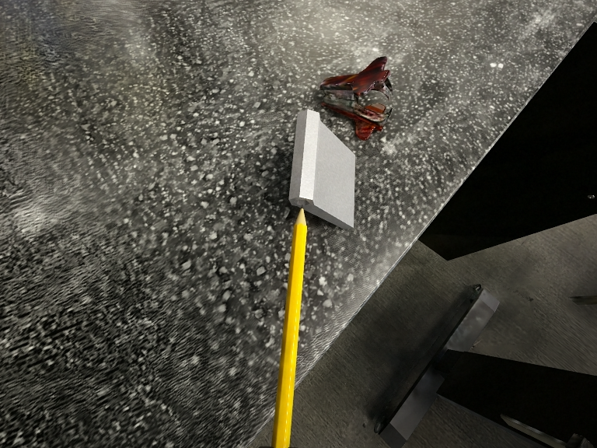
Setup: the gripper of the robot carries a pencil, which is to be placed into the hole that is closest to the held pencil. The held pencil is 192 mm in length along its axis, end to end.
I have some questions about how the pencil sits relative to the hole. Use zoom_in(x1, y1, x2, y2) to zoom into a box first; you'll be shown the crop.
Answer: zoom_in(240, 170, 340, 270)
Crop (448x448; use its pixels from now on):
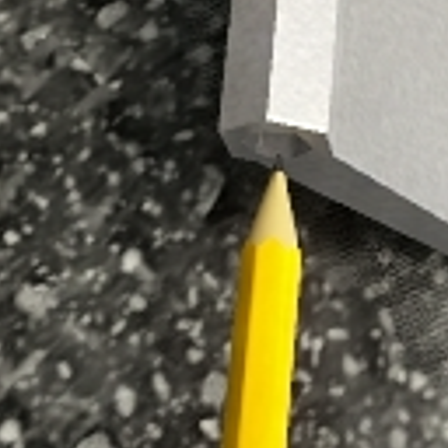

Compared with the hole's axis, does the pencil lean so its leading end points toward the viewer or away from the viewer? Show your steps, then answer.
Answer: Leading end at (280, 153)
30 mm back along its center line: (259, 378)
If it were straight, that would be at (260, 383)
The difference has a component of 4.4 px toward the viewer
At about 1.72 px/mm, that's 4.4 / 1.72 = 2.6 mm
Its tail end leans asin(2.6 / 30) = 5° that way, so its leading end points away from the viewer
Answer: Away

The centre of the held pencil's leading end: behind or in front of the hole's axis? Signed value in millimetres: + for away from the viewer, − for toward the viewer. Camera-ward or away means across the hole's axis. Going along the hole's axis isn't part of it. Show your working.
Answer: Leading end at (280, 153), hole at (277, 144)
Gap along the axis ≈ 0.5 mm
Pushed straight in, it lands at (280, 150)
Its miss has a component of 5.1 px away from the viewer
Scale that way ≈ 3.02 px/mm
Offset = 5.1 / 3.02 = 1.7 mm
Answer: +1.7
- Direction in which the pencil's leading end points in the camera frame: [0.09, -0.92, 0.39]
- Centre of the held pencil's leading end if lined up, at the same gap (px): (277, 148)
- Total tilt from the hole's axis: 5°
